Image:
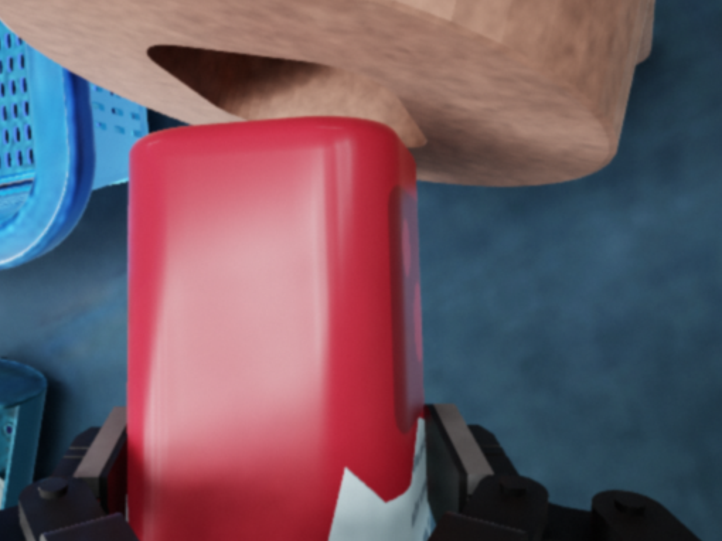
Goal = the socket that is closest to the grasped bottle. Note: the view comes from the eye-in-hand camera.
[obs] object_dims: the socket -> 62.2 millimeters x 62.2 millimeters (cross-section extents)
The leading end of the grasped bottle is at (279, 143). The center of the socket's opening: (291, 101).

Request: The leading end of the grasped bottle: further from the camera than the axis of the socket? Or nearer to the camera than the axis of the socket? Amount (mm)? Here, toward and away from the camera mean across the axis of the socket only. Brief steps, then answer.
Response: Leading end at (279, 143), socket at (291, 101)
Gap along the axis ≈ 11.8 mm
Pushed straight in, it lands at (292, 97)
Its miss has a component of 4.2 px nearer to the camera
Scale that way ≈ 1.01 px/mm
Offset = 4.2 / 1.01 = 4.2 mm
Answer: 4.2 mm nearer

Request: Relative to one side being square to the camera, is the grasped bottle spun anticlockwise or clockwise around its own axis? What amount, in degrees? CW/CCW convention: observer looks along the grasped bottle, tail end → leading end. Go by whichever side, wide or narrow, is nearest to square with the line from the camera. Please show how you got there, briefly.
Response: Across its leading end, its midline runs from (169, 151) to (401, 134)
Square to the camera, that would run from (159, 145) to (400, 141)
So it's rolled about 16° anticlockwise
Answer: 16° anticlockwise

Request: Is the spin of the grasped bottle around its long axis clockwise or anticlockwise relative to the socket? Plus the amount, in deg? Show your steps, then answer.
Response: Across its leading end, its midline runs from (169, 151) to (401, 134)
Matched to the socket, that would run from (175, 153) to (398, 131)
So it's rolled about 6° clockwise
Answer: 6° clockwise

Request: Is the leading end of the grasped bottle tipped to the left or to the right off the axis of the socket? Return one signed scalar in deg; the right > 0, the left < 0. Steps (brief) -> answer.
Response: Leading end at (279, 143)
50 mm back along its center line: (283, 353)
If it were straight, that would be at (225, 346)
The difference has a component of 58.0 px to the right
At about 4.27 px/mm, that's 58.0 / 4.27 = 13.6 mm
Its tail end leans asin(13.6 / 50) = 16° that way, so its leading end points to the left
Answer: -16
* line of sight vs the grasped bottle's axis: 79°
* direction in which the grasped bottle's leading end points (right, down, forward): [-0.02, -0.99, 0.11]
